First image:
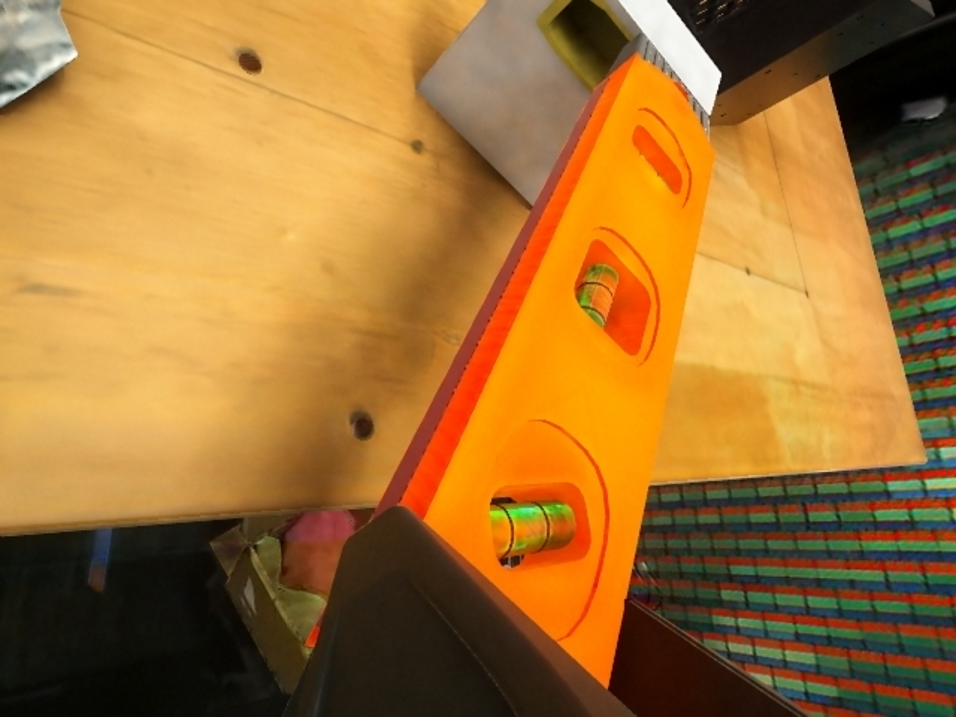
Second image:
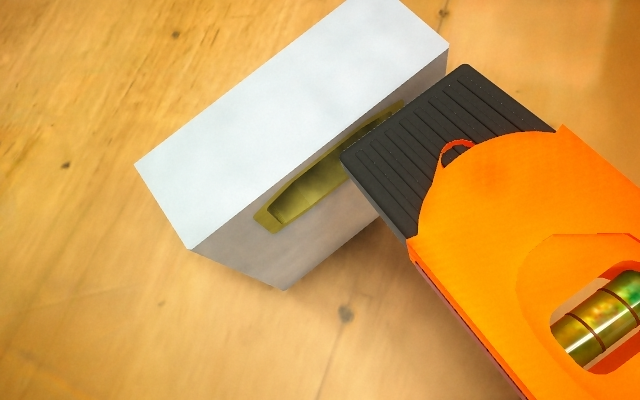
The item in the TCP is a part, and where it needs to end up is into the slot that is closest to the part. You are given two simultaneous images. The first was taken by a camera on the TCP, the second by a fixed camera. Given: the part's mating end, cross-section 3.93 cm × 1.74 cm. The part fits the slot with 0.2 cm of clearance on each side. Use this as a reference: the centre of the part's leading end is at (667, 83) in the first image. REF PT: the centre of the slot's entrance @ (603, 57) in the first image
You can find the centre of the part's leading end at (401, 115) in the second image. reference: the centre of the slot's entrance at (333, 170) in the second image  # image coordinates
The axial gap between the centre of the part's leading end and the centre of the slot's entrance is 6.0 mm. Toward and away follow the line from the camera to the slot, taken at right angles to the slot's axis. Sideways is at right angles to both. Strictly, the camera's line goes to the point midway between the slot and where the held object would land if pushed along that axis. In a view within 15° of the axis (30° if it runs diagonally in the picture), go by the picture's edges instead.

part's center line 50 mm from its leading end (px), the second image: (554, 273)
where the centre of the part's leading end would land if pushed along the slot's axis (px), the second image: (386, 100)
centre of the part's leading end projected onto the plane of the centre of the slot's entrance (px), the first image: (670, 75)
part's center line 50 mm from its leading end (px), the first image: (641, 155)
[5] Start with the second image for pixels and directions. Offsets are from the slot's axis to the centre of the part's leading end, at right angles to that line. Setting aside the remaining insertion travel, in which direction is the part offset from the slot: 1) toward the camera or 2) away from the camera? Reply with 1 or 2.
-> 1
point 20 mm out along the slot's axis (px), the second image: (378, 222)
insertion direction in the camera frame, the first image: [0.36, -0.76, 0.55]
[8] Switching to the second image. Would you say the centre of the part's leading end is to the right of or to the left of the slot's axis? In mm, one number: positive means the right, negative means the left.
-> 22.9
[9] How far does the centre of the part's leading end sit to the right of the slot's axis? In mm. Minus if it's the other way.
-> 22.9
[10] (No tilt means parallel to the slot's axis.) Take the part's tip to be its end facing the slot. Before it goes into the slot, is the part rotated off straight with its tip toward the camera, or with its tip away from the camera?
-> It's rotated with its tip away from the camera.
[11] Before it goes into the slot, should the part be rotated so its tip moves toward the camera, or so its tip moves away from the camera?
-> It should be rotated so its tip moves toward the camera.
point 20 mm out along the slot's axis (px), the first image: (588, 85)
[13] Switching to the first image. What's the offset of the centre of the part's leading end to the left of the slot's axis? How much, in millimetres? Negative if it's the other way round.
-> -24.7
